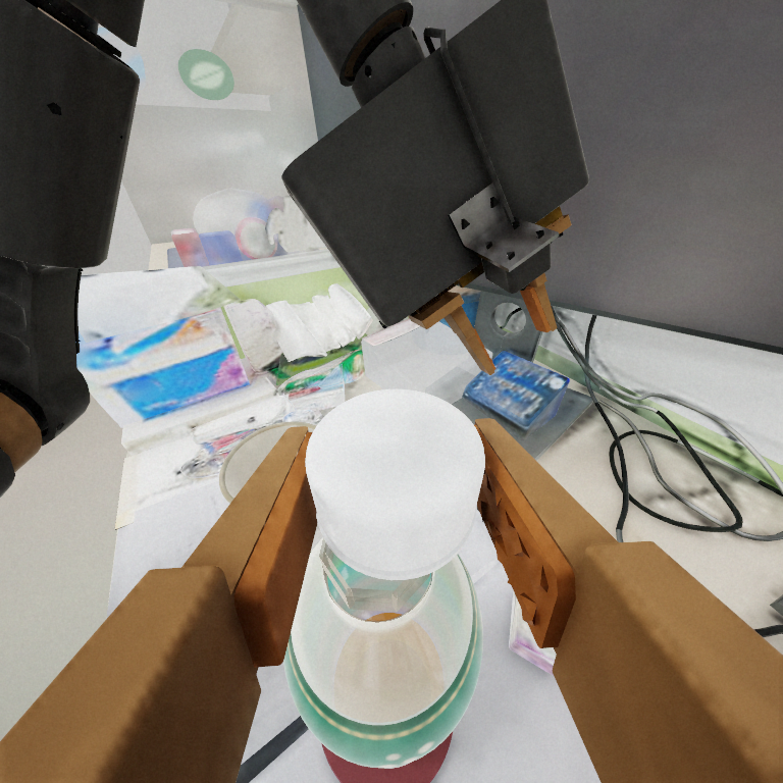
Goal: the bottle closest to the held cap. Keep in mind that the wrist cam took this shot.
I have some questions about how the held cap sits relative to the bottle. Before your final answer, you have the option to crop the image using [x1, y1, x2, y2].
[260, 390, 510, 640]
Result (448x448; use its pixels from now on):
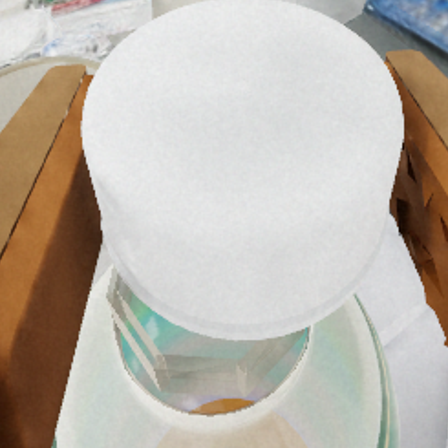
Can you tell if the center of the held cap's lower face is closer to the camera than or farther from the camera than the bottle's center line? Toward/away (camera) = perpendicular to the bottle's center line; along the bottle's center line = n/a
Farther
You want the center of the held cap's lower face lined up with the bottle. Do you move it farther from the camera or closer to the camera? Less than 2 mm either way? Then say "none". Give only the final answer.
none
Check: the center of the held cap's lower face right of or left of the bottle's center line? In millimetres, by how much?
4.2 mm right
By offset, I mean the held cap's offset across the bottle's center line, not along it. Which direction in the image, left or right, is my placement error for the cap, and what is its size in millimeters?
Right, 4.2 mm
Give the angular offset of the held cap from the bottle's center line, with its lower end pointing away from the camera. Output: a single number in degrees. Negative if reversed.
-0.2
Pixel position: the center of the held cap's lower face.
[243, 188]
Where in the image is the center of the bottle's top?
[209, 260]
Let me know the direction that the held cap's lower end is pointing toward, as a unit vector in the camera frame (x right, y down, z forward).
[0.02, 0.79, 0.62]
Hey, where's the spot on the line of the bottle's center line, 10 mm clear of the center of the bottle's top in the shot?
[206, 216]
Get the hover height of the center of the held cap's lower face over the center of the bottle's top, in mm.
12.8
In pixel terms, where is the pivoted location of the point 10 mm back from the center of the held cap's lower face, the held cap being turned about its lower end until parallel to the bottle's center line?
[243, 130]
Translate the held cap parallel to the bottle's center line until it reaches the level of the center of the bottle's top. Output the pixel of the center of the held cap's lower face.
[243, 247]
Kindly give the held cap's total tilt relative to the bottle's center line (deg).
0.5
